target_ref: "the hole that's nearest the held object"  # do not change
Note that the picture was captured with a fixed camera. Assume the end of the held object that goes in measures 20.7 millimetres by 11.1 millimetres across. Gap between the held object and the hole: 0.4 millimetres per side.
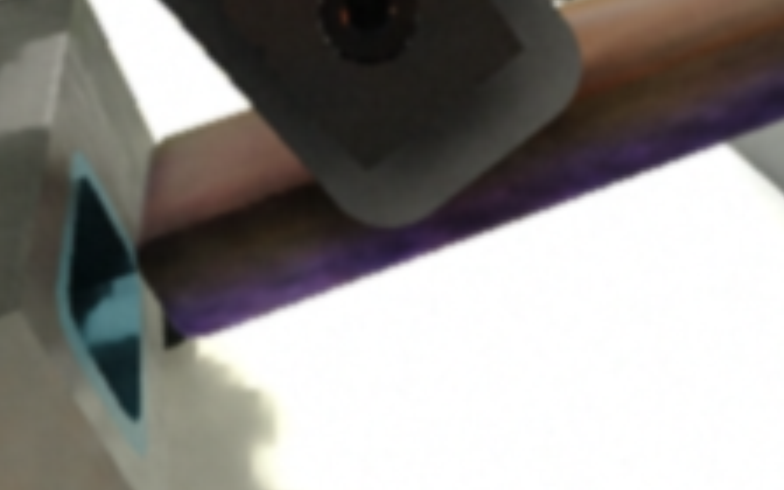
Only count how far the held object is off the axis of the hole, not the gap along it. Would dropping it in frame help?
Yes
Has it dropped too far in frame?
No
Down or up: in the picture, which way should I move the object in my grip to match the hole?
down
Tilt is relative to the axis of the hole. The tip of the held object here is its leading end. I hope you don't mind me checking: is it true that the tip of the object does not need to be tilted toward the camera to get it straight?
No
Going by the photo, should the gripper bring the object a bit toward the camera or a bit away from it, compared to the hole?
A bit toward the camera, 13 mm.
